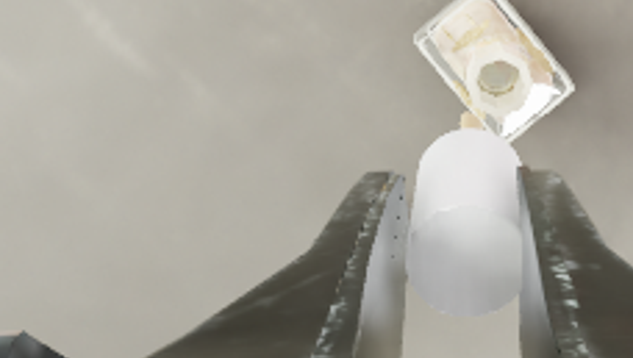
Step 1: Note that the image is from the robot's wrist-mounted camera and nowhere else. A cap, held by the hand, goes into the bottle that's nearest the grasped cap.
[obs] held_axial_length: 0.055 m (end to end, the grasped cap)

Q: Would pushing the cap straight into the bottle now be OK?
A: No. Tilt the cap's rear end 9° up in the image, pivoting on its leading end. Move the cap 4.5 mm right and 5.7 mm up in the image. Then slide it straight in.

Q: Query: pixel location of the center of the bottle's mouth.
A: (499, 84)

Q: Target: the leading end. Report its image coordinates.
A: (472, 118)

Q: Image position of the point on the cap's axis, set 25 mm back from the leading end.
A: (470, 172)

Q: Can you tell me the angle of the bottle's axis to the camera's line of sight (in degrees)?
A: 7

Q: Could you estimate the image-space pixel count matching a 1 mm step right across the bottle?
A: 6.0

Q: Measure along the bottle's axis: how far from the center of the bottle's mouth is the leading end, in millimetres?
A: Can't tell exactly from nearly end-on: roughly 0 to 6 mm. A look from the side would help.

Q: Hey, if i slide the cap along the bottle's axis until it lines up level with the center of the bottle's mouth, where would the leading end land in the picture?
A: (472, 118)
